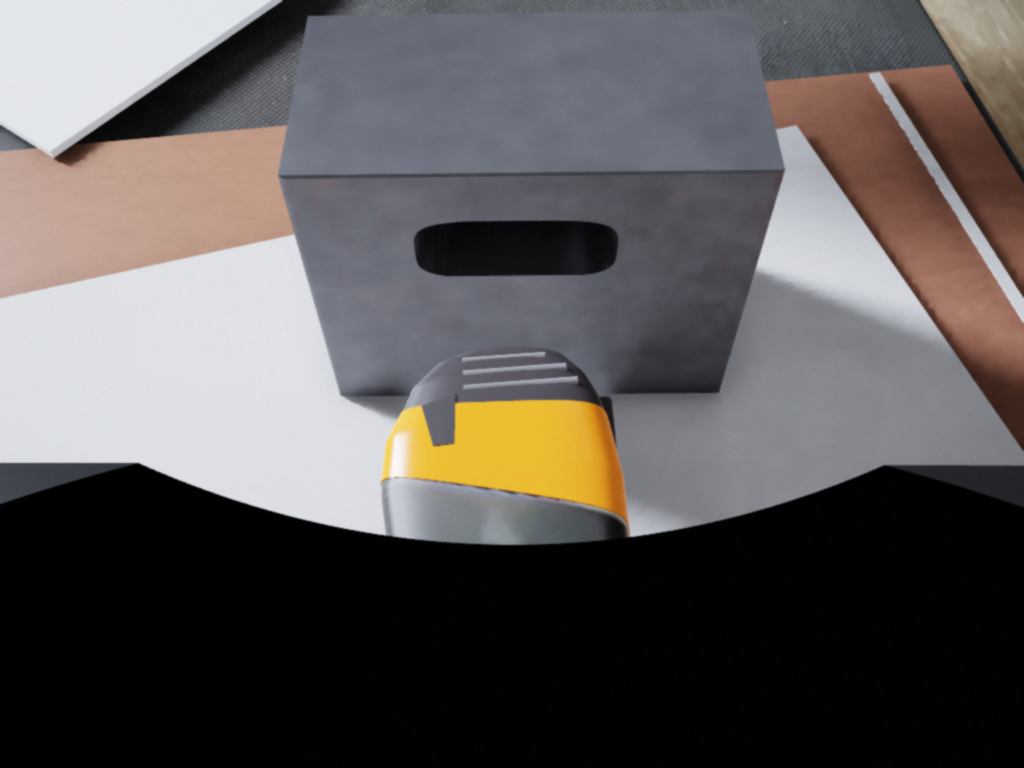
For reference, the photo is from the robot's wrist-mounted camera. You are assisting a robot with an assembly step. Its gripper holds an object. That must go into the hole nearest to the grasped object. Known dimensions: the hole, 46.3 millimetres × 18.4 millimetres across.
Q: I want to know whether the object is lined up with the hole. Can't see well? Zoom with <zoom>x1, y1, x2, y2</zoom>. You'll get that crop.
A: <zoom>250, 140, 700, 590</zoom>
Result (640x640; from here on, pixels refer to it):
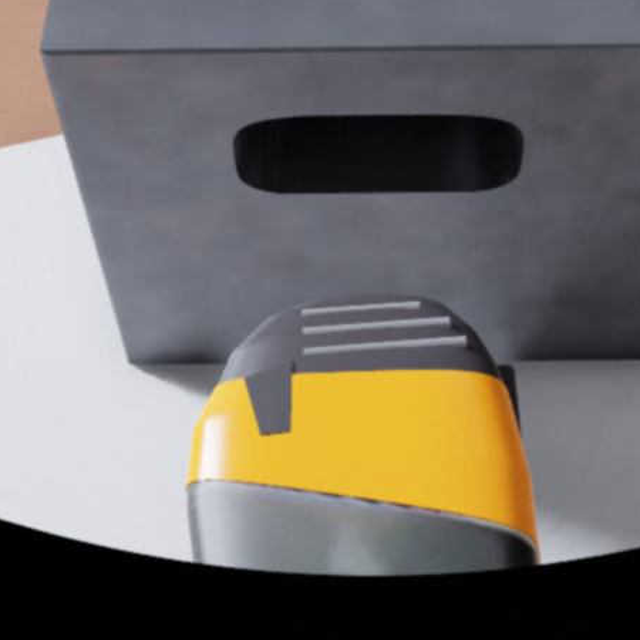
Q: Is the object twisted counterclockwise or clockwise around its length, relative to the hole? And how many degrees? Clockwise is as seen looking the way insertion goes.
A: 8° counterclockwise
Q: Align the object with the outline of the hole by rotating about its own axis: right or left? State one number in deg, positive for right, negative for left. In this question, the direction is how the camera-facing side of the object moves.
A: 8
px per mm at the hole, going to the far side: 4.2
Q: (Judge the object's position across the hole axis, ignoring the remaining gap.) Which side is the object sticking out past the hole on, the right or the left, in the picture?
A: left
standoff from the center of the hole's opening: 35.1 mm
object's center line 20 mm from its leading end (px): [360, 437]
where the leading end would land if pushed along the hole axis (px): [359, 138]
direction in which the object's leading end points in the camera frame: [-0.02, -0.81, 0.58]
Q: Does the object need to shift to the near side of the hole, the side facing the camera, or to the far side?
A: far
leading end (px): [358, 319]
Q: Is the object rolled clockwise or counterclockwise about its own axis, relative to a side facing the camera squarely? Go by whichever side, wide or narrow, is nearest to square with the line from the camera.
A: counterclockwise
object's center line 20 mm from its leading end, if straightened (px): [358, 439]
